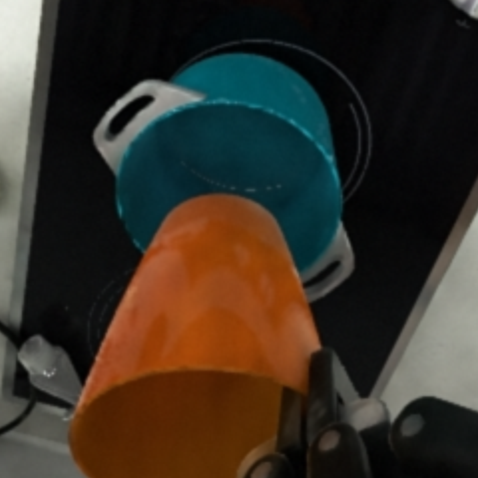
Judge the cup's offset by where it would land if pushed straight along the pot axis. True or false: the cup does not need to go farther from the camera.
False

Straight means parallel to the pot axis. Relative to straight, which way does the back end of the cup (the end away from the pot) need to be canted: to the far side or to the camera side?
Camera side

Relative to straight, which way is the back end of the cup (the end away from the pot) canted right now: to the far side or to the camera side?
Far side

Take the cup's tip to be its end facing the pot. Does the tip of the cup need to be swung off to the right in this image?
Yes.
